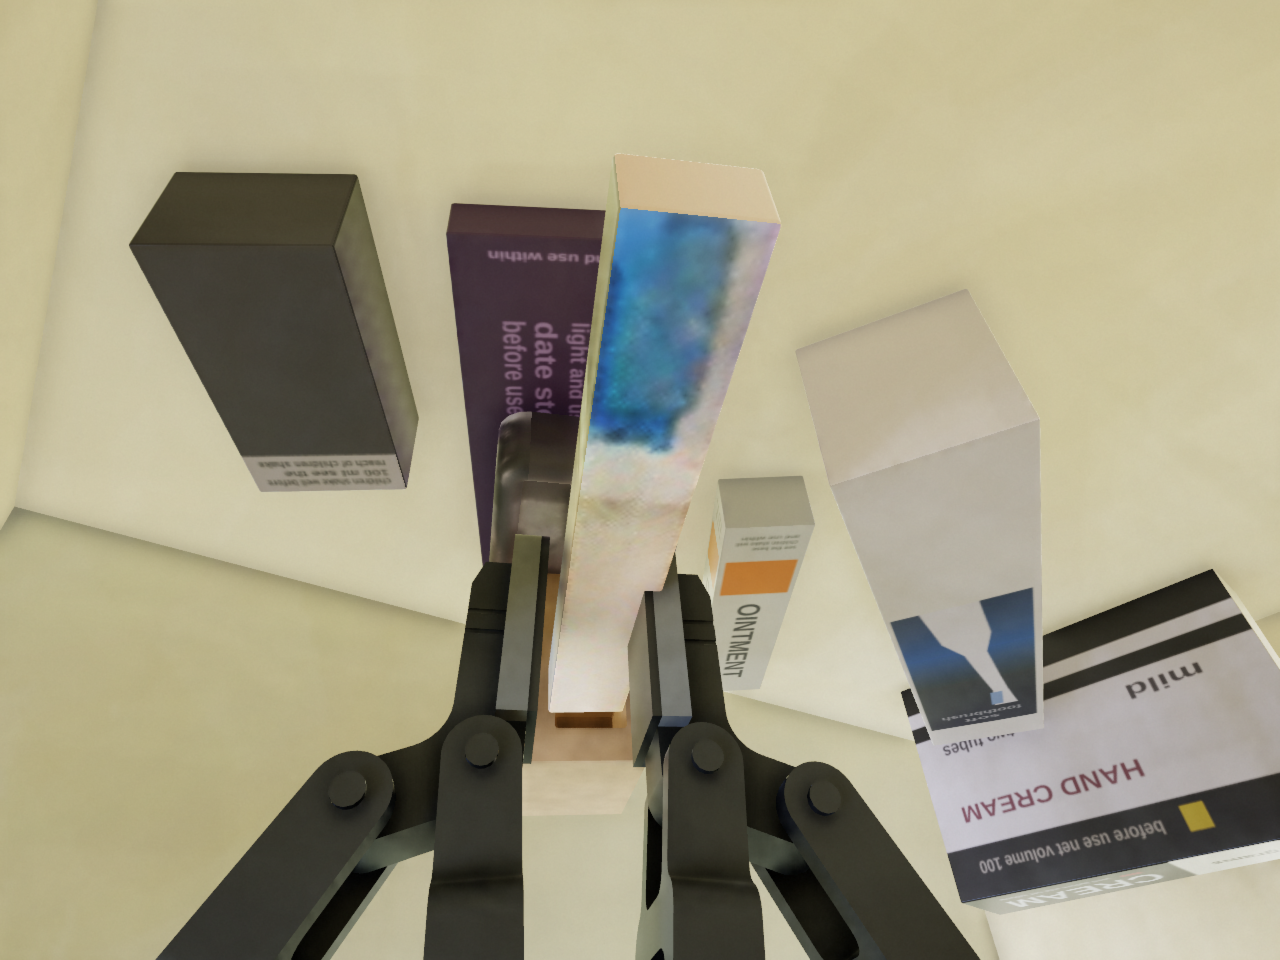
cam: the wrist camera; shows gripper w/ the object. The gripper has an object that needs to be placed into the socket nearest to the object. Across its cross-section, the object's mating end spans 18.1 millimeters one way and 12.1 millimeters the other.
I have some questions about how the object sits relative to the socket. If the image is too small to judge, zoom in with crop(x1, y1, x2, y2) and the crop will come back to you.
crop(440, 570, 690, 820)
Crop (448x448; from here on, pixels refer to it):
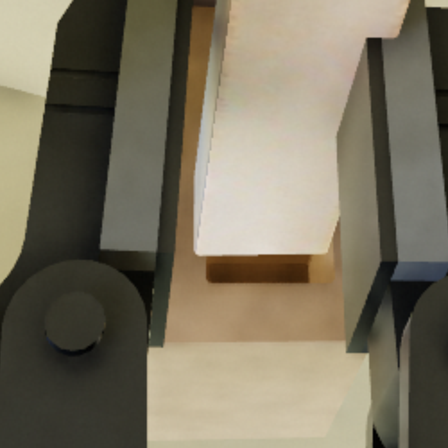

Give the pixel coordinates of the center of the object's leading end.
(260, 214)

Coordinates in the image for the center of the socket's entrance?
(270, 240)

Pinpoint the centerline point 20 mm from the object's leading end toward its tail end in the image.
(275, 146)

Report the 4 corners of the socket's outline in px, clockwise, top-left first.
(206, 199), (330, 200), (335, 283), (206, 283)

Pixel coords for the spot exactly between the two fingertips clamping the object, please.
(269, 43)

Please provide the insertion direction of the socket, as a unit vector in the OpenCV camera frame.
[-0.17, 0.63, 0.76]

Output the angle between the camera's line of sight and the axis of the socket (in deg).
24

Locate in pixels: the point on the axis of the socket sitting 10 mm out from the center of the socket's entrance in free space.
(278, 212)

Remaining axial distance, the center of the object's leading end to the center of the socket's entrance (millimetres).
16 mm

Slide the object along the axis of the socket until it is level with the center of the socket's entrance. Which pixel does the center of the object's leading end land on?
(247, 261)

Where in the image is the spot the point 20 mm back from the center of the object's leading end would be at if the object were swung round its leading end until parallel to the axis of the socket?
(277, 148)

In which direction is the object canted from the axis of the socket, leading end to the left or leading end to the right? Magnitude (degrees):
1° right

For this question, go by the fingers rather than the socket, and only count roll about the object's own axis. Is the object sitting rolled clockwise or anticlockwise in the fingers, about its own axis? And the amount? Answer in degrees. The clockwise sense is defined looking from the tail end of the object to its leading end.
3° anticlockwise

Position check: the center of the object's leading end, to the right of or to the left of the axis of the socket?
Left

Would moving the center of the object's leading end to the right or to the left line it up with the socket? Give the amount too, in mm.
2 mm right

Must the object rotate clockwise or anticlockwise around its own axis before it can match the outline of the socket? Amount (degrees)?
1° clockwise

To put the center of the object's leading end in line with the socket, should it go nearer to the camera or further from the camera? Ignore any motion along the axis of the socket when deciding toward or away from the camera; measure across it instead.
Further

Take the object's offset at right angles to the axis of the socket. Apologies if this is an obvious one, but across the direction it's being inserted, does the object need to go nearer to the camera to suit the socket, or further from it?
further
